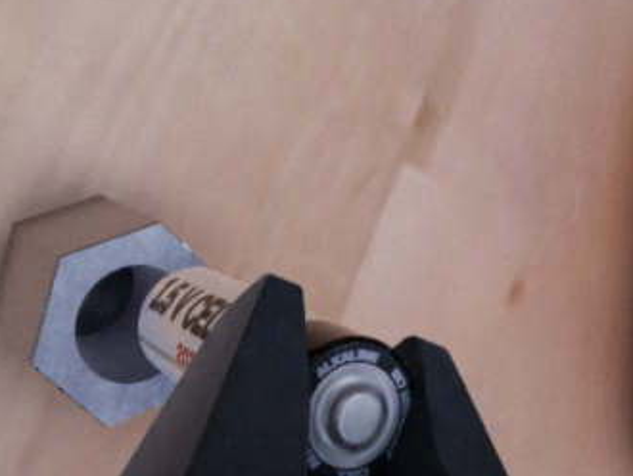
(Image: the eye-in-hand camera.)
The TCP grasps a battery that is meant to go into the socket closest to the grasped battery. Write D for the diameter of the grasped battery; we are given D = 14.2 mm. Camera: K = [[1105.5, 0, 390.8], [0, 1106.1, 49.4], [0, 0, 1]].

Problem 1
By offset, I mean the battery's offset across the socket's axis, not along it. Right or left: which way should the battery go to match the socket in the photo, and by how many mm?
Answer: Left, 2.8 mm

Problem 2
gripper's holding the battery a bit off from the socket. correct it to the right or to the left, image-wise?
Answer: to the left

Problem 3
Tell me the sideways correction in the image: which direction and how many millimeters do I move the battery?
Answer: Left, 2.8 mm

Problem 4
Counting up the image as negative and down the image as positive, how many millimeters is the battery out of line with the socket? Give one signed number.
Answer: -3.6 mm

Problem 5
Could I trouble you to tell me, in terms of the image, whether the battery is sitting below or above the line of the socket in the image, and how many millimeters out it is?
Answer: Above, 3.6 mm

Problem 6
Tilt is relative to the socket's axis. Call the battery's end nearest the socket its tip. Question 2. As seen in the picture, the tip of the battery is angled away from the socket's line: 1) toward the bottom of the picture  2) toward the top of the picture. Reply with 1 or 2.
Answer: 1

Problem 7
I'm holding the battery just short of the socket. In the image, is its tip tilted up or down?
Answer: Down
